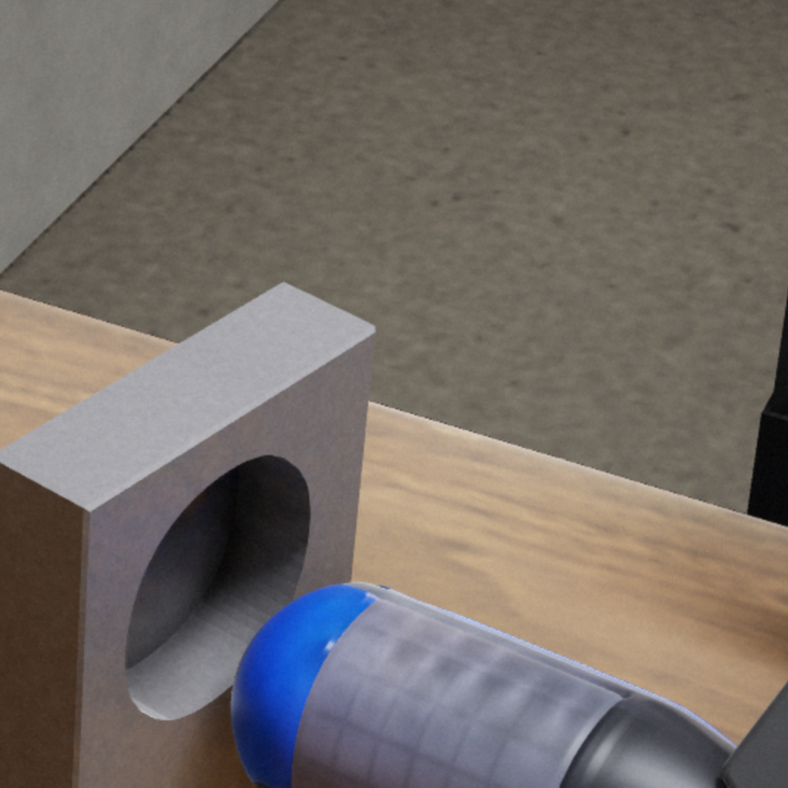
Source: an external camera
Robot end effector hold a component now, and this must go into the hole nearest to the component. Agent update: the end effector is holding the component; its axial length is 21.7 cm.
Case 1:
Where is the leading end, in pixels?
[256, 667]

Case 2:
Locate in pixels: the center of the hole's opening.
[220, 588]

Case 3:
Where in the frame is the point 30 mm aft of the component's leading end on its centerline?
[447, 747]

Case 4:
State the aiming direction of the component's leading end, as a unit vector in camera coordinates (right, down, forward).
[-0.84, -0.31, 0.44]

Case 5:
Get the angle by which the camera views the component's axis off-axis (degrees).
64.5 deg

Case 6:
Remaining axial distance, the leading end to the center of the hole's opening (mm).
2.1 mm

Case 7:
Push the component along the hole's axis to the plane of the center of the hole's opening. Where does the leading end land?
[244, 660]

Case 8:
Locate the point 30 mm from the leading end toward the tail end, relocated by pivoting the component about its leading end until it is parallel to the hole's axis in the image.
[434, 766]

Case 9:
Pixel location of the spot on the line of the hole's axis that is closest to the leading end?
[232, 595]

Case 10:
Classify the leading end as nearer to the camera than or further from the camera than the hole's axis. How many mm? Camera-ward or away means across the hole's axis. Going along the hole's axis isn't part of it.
Further, 15.4 mm

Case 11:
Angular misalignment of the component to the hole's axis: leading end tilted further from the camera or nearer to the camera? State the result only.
Nearer

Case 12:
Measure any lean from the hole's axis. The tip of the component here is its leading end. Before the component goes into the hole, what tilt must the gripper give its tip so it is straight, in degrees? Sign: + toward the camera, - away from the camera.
-2.3°

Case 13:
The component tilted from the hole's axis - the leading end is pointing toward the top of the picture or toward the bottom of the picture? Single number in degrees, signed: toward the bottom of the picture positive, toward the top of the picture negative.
+5.6

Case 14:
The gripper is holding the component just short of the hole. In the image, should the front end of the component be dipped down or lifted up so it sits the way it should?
up
